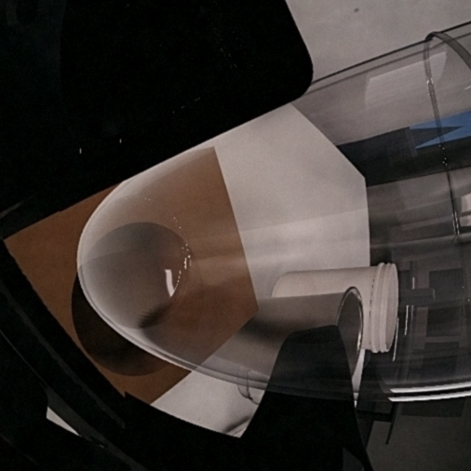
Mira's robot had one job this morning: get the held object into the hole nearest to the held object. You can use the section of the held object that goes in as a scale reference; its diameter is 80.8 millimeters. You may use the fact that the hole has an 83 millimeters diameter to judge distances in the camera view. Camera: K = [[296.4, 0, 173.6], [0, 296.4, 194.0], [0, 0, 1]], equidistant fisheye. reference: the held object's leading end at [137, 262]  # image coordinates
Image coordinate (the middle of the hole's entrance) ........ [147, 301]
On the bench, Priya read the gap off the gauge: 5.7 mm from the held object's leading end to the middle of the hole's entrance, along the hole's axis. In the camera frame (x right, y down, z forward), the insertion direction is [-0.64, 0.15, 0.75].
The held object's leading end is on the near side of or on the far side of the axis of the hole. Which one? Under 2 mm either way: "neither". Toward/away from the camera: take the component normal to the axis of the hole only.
near side
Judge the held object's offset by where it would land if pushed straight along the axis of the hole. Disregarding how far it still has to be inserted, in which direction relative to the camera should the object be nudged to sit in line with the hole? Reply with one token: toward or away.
away
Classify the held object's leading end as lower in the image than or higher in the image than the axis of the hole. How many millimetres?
higher, 18.8 mm
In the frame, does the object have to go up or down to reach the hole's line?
It has to go down in the frame.
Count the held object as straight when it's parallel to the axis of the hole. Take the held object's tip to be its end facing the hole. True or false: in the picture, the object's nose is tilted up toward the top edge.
False
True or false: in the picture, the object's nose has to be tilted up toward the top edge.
True
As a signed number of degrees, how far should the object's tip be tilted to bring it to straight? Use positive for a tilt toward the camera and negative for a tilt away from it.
-1.7°
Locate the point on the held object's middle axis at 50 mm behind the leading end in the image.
[218, 255]
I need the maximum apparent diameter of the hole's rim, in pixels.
155 px
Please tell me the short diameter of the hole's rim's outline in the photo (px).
131 px
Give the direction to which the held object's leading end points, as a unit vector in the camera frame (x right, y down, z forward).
[-0.67, 0.21, 0.71]
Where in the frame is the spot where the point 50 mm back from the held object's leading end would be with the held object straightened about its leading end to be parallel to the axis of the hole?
[214, 265]
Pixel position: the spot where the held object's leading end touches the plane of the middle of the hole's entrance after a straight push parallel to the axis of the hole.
[131, 261]
